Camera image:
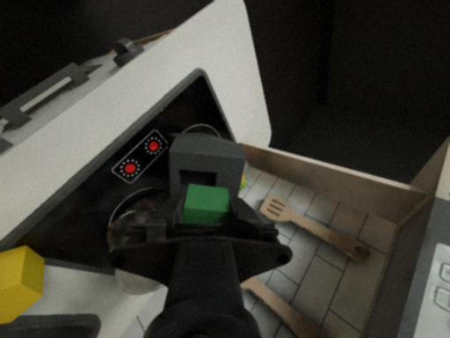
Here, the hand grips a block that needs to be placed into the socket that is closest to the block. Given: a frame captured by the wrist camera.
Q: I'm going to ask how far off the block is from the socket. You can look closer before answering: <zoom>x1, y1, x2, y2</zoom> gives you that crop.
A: <zoom>140, 130, 260, 250</zoom>
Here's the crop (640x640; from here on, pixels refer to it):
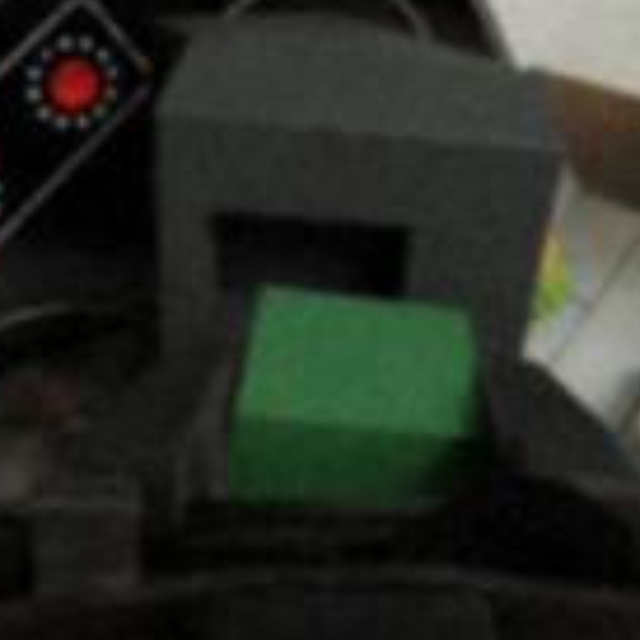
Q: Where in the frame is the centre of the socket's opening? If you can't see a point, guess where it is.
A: [305, 282]
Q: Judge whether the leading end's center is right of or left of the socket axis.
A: right
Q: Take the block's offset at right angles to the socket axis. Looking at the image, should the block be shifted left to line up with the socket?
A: Yes
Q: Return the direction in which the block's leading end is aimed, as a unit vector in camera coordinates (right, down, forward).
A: [-0.08, -0.41, 0.91]
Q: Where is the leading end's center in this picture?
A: [355, 359]
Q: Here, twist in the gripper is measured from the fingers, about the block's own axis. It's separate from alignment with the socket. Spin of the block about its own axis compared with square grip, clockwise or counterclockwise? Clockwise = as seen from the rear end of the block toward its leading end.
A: clockwise
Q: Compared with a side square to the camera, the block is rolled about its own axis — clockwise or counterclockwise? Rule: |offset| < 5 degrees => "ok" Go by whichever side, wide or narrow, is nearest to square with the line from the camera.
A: clockwise
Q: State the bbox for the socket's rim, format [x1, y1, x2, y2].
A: [202, 209, 413, 348]
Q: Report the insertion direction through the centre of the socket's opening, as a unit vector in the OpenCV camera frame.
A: [-0.07, -0.49, 0.87]
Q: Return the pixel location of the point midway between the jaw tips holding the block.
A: [357, 406]
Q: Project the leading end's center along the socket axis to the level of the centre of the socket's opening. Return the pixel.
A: [358, 282]
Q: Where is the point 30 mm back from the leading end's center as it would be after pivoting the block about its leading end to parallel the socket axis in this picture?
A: [350, 480]
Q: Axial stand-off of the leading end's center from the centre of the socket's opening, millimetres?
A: 25.3 mm
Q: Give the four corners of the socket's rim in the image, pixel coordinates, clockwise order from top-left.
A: [203, 209], [413, 227], [397, 348], [202, 334]
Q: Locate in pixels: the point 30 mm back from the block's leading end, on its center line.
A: [352, 466]
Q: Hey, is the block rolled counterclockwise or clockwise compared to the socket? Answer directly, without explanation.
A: clockwise
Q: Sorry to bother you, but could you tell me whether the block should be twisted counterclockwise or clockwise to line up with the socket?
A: Counterclockwise
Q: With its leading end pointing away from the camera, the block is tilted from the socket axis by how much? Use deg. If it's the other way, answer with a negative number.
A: 5
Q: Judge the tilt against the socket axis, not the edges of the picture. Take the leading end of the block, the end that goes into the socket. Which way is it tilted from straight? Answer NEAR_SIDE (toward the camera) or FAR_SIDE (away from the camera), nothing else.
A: FAR_SIDE
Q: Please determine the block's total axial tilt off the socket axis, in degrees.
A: 5 degrees
